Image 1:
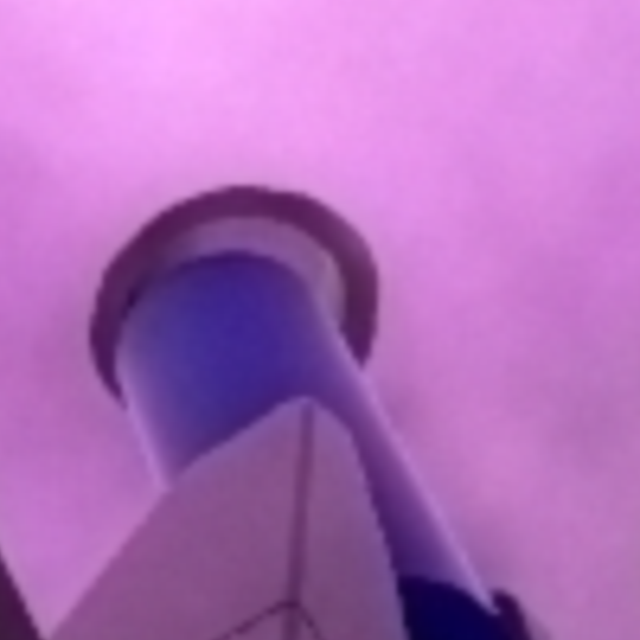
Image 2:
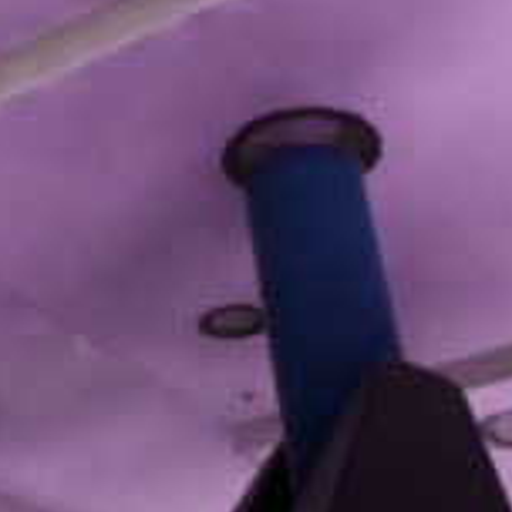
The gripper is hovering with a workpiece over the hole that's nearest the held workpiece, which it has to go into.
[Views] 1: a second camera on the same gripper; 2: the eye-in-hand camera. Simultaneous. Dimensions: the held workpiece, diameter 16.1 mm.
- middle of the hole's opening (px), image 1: (235, 320)
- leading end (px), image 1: (223, 349)
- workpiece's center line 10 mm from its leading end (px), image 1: (251, 408)
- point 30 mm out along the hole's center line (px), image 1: (324, 528)
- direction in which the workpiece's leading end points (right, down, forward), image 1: [-0.27, -0.29, 0.92]
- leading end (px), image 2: (301, 177)
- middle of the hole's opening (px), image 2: (300, 155)
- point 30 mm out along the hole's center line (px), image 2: (326, 352)
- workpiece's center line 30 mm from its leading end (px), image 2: (341, 378)
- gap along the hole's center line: 5 mm
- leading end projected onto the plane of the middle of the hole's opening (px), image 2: (297, 148)
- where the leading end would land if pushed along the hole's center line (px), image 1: (211, 319)

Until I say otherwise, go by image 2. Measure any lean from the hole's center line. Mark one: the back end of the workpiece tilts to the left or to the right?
right

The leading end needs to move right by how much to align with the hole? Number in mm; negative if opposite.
0

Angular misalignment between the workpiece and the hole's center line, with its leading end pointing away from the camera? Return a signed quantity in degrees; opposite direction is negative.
1

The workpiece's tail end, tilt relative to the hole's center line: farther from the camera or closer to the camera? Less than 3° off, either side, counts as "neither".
neither

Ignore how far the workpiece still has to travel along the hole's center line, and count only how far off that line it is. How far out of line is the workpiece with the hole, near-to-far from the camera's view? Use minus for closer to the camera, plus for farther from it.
-2 mm

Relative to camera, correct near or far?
Far
